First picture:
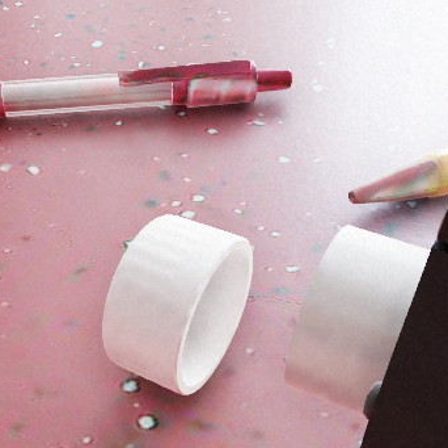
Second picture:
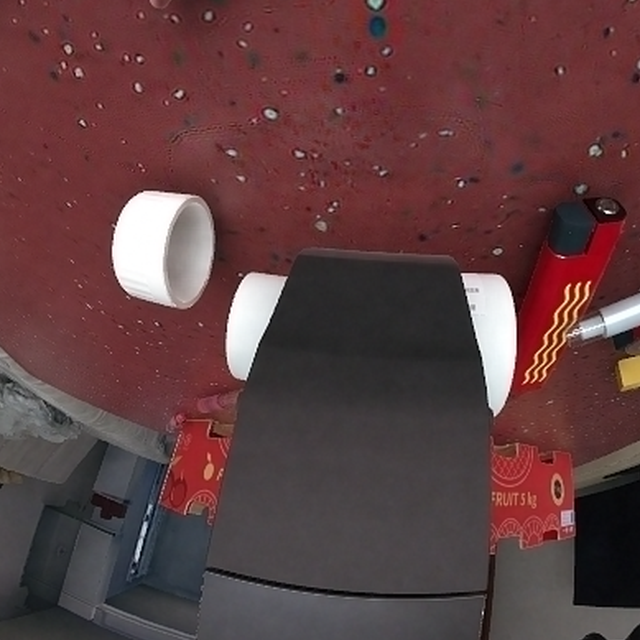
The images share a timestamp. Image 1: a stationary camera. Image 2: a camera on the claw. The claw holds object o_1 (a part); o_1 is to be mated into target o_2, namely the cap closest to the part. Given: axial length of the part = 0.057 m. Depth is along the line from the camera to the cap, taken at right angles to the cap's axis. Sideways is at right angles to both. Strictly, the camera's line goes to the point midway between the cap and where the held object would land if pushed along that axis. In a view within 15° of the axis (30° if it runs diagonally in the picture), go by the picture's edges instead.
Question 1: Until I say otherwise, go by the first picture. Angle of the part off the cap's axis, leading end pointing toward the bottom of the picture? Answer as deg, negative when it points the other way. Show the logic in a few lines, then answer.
Leading end at (319, 307)
10 mm back along its center line: (382, 329)
If it were straight, that would be at (382, 330)
The difference has a component of 1.1 px toward the top of the picture
At about 6.77 px/mm, that's 1.1 / 6.77 = 0.2 mm
Its tail end leans asin(0.2 / 10) = 1° that way, so its leading end points toward the bottom of the picture
Final answer: +1
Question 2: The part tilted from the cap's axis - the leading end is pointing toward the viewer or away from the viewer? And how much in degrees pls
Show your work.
If it were straight, the part would be seen about 80° from end-on
It's seen about 80° from end-on
Its tail end leans 80 - 80 = 0°
Final answer: 0°
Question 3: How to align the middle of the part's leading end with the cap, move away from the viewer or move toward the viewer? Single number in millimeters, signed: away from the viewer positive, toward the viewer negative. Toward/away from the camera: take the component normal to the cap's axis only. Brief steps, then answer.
The first picture: leading end at (319, 307), cap at (216, 318)
The second picture: leading end at (247, 325), cap at (191, 252)
Let g be the gap along the axis, d the offset away from the first picture's camera, and s the offset downward in the first picture
s ≈ -7.8 mm
In the first picture it looks 14.0 mm out along the axis: 0.96 g + 0.29 d + 0.01 s = 14.0
In the second picture it looks 15.5 mm across the axis (down is positive): -0.98 d - 0.18 s = 15.5
Solving: g = 19.0 mm, d = -14.4 mm
Final answer: +14.4
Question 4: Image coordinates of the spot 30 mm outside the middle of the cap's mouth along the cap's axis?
(376, 382)
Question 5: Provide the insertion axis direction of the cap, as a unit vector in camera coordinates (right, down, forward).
[-0.86, -0.37, 0.36]
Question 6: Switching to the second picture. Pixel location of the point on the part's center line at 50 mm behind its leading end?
(465, 346)
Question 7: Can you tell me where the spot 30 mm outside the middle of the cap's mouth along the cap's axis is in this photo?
(303, 268)
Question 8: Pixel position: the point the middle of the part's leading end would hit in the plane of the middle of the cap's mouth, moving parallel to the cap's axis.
(175, 311)
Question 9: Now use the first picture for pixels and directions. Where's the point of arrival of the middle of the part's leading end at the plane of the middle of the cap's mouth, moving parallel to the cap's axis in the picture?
(209, 266)
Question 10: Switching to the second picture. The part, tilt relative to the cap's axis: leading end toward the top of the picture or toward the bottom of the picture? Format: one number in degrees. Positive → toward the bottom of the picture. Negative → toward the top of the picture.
0
